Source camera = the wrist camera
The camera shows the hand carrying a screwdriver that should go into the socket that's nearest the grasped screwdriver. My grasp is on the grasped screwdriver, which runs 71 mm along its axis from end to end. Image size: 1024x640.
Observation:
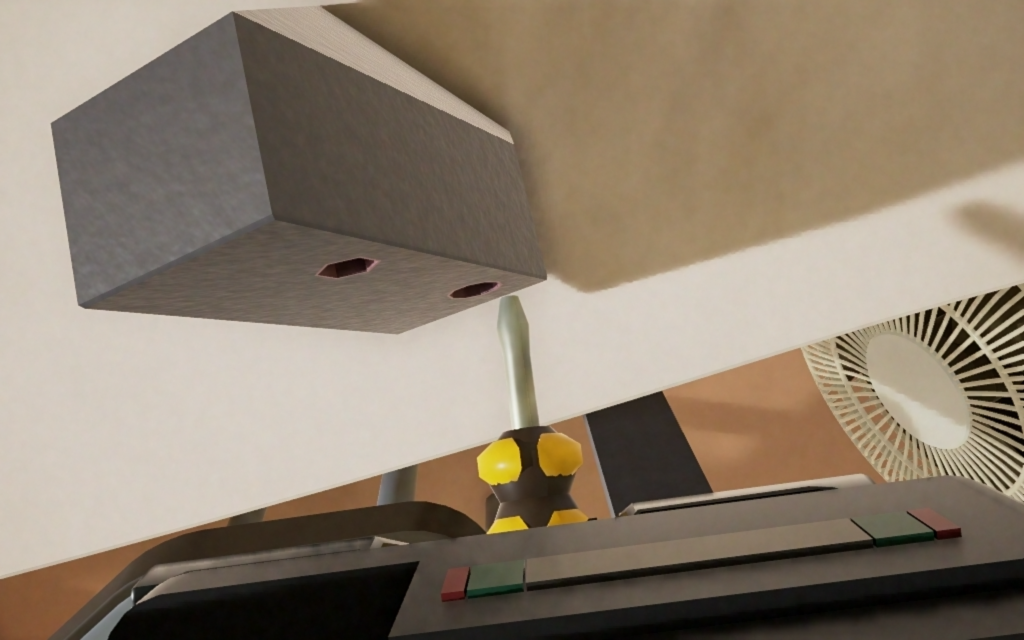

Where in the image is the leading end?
(509, 297)

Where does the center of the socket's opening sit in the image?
(474, 290)

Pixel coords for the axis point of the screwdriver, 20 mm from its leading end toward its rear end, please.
(525, 416)

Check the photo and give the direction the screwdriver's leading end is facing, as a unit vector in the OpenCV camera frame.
[-0.13, -0.97, 0.22]

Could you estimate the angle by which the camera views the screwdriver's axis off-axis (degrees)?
76

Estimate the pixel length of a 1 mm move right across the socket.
5.8

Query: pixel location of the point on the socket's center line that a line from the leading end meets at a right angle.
(479, 311)

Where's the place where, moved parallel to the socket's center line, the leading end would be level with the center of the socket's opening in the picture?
(503, 276)

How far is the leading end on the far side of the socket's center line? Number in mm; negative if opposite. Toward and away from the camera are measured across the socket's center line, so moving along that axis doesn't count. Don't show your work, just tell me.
-5

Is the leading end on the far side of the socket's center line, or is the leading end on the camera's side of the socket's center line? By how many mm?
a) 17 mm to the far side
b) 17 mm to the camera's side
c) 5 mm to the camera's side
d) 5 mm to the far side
c

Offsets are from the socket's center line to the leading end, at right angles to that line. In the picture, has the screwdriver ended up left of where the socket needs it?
No

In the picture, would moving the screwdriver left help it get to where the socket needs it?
Yes

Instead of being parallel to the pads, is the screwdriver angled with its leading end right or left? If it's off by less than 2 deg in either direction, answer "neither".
neither

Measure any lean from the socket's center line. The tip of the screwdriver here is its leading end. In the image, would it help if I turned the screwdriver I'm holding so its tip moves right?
No

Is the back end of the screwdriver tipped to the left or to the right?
left
